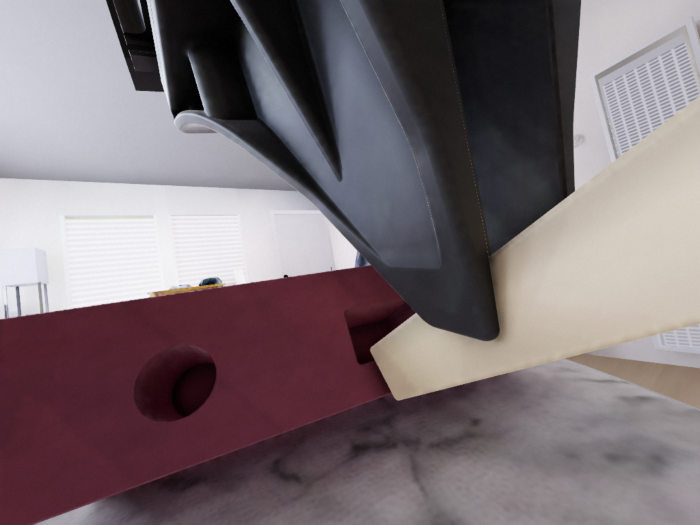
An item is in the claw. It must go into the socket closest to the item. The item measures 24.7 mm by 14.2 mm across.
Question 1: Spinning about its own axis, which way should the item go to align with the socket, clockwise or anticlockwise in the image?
It should go clockwise.
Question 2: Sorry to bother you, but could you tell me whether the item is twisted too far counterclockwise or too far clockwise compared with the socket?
Counterclockwise
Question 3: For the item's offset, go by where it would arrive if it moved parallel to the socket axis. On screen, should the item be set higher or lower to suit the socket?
higher
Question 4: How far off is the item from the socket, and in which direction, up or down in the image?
10.0 mm down
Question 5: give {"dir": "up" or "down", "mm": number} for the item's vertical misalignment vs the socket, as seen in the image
{"dir": "down", "mm": 10.0}
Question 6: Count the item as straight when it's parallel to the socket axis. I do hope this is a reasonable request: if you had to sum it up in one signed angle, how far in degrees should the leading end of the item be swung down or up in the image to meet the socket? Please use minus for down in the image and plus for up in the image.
+3°
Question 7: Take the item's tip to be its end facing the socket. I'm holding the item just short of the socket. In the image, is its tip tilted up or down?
Down
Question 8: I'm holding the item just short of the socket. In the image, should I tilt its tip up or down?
Up
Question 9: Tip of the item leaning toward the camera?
Yes
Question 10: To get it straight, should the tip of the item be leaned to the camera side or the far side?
Lean it 3° to the far side.
